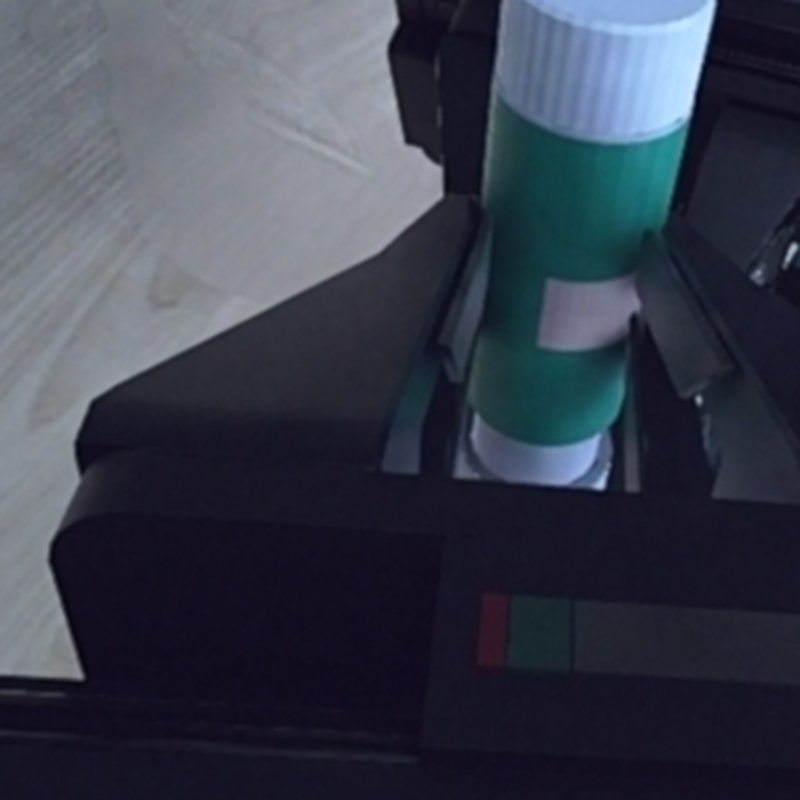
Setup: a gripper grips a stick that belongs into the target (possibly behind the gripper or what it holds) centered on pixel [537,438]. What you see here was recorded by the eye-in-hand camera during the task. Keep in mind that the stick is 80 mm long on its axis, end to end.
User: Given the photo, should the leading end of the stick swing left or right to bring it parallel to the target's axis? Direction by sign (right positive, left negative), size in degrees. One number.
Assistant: 0
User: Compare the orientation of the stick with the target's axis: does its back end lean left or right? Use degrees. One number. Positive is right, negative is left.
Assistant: 0
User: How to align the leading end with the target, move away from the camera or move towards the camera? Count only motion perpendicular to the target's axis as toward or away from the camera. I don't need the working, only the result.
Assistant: Away
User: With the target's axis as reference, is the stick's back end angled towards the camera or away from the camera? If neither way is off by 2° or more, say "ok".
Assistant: ok
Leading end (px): (535, 439)
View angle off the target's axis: 41°
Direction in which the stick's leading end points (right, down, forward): [-0.15, 0.71, 0.69]
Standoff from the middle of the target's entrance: 2 mm
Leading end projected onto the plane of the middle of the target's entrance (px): (534, 446)
